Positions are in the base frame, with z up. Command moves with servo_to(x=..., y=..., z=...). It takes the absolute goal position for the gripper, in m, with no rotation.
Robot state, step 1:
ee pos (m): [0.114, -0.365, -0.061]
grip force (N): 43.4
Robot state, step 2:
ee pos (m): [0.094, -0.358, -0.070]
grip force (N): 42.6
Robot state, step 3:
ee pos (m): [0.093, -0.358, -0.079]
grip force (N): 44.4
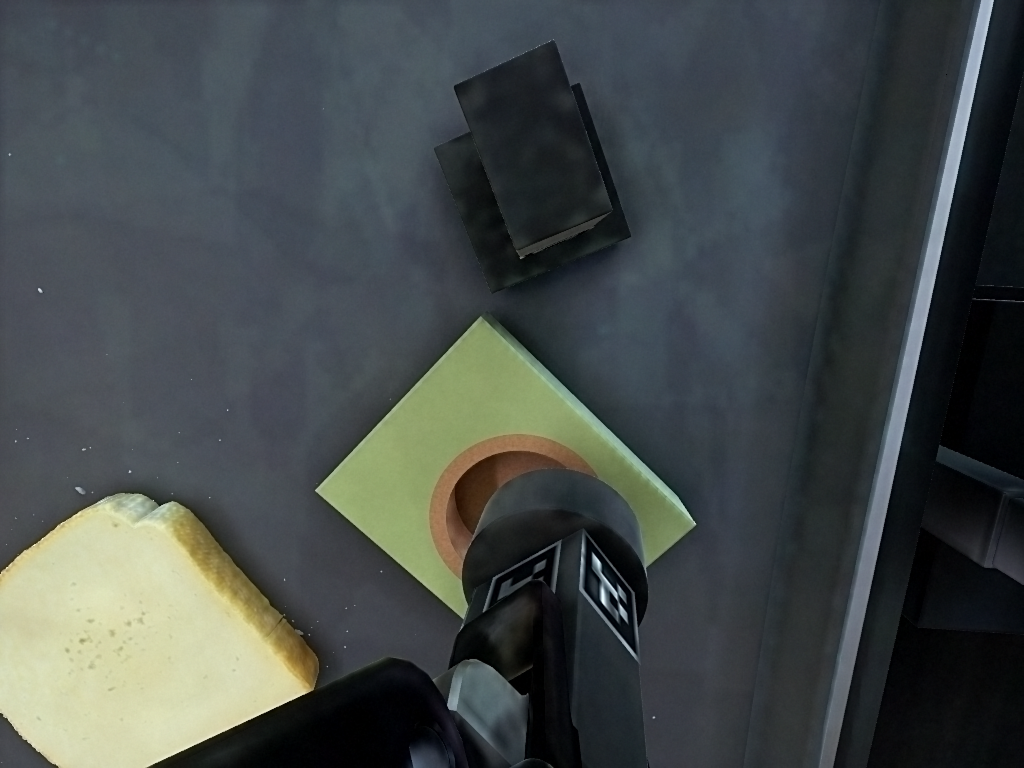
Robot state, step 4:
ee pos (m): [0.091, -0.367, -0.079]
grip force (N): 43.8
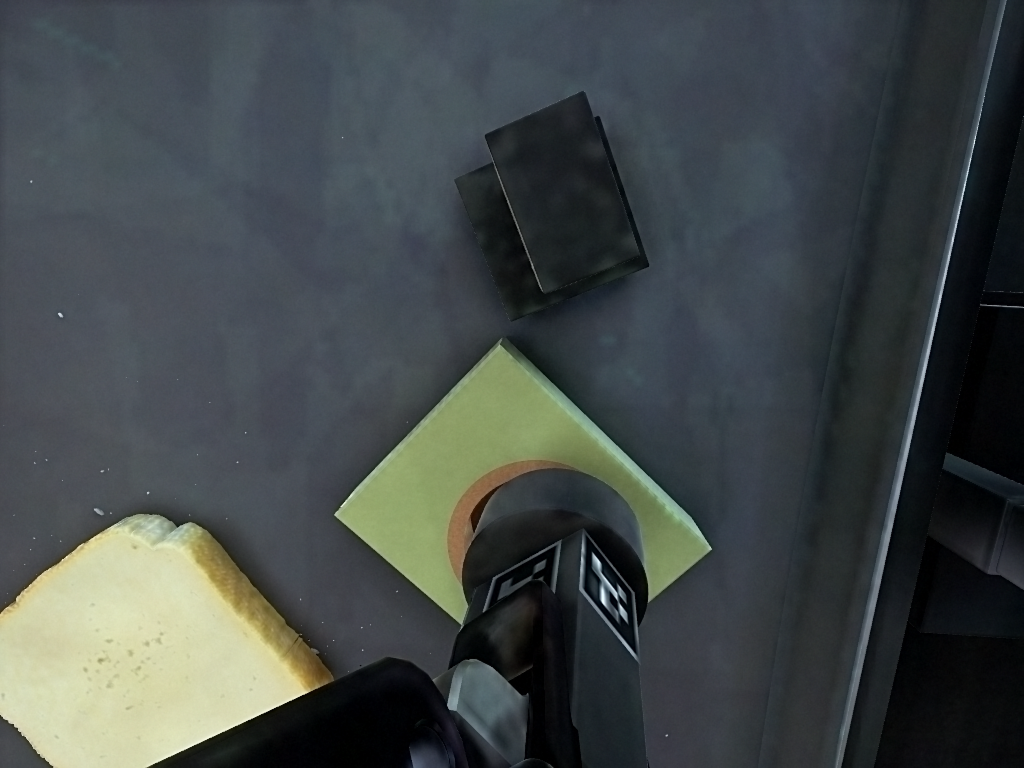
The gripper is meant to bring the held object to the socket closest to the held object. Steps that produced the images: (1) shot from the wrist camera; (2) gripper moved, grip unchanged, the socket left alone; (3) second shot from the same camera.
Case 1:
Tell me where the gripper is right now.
[0.091, -0.367, -0.079]
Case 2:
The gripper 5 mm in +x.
servo_to(x=0.096, y=-0.367, z=-0.079)
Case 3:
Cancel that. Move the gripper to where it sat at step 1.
servo_to(x=0.114, y=-0.365, z=-0.061)
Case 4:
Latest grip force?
43.8 N
